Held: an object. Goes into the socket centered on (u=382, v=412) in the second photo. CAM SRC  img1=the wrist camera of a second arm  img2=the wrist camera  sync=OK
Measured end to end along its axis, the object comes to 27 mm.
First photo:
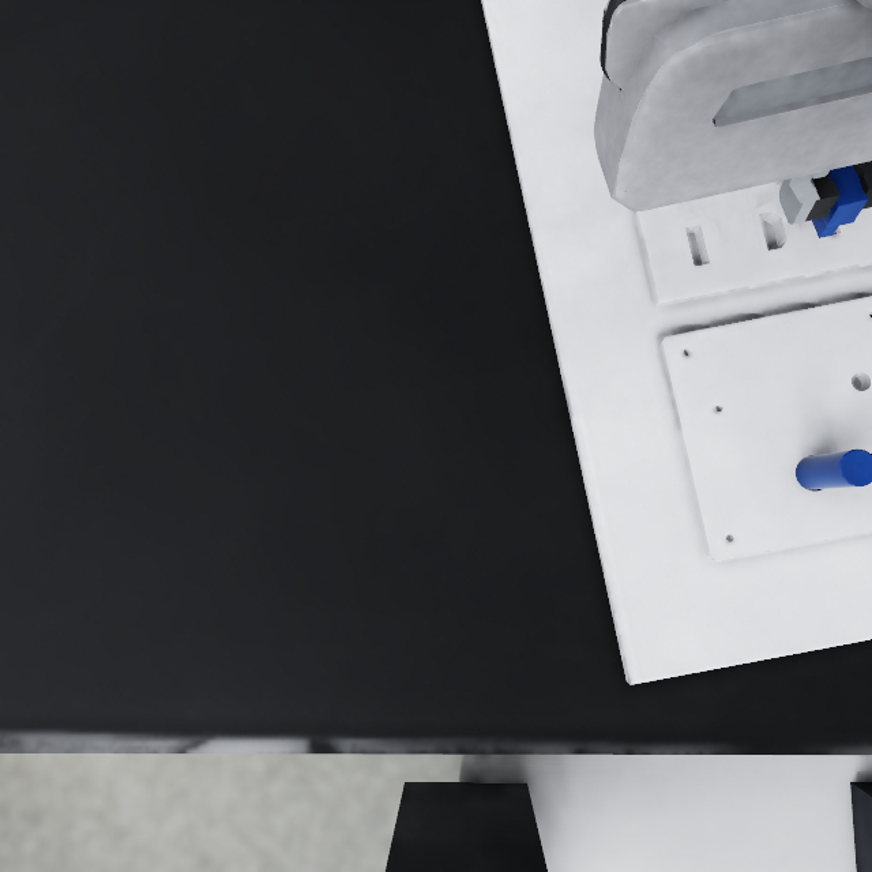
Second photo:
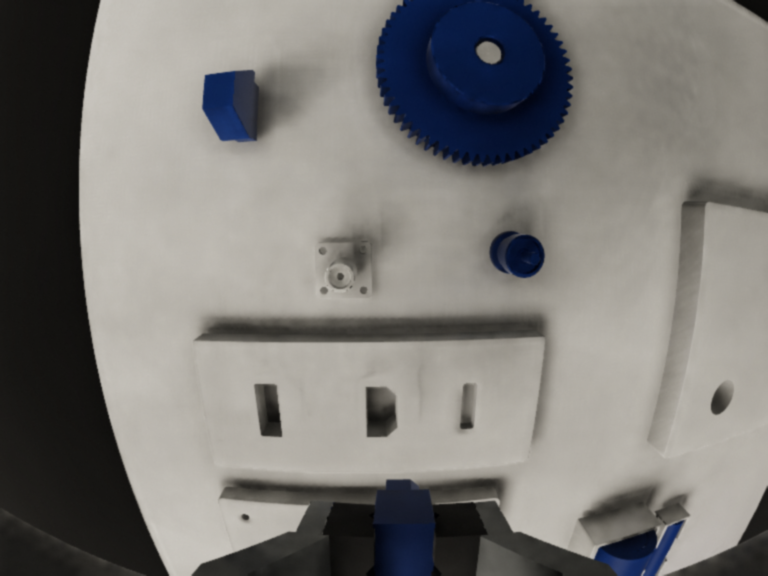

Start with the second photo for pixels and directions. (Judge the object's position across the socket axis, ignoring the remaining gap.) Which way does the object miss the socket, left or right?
right
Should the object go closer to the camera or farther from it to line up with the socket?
Closer
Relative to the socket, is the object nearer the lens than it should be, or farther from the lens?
Farther
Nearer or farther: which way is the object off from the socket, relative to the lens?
Farther
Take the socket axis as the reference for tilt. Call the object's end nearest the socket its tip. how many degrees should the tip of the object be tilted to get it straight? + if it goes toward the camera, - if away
+14°
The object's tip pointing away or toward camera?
away
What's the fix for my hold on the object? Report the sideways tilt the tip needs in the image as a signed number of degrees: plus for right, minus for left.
-3°
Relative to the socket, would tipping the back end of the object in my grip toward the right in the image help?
Yes
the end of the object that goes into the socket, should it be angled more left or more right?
left
